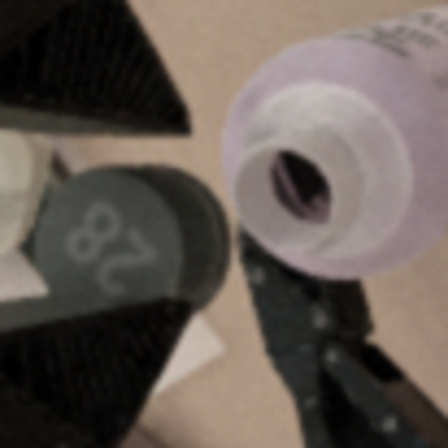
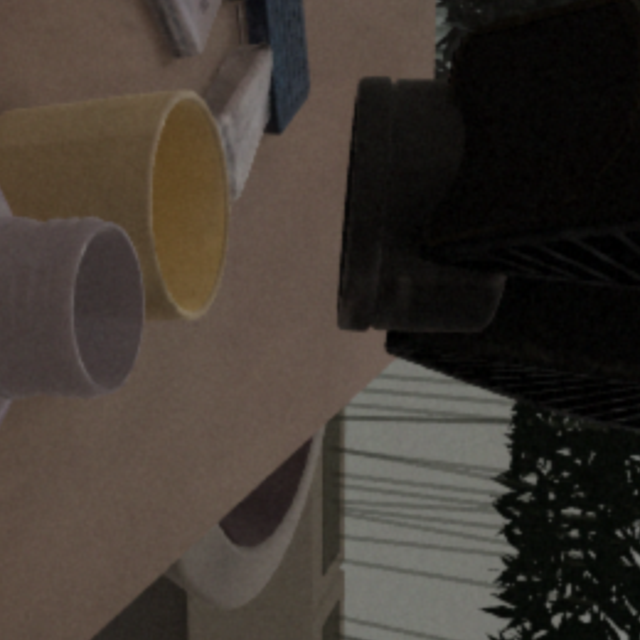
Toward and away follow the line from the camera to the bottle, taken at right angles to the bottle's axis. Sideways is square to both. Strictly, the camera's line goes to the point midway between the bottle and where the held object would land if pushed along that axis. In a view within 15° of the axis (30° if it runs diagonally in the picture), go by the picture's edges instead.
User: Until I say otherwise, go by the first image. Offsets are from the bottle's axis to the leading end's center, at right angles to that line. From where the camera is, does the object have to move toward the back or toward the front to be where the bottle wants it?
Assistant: front

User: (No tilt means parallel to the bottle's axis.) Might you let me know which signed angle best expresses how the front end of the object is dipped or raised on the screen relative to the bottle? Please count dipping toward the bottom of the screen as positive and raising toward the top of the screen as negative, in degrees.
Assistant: +13°
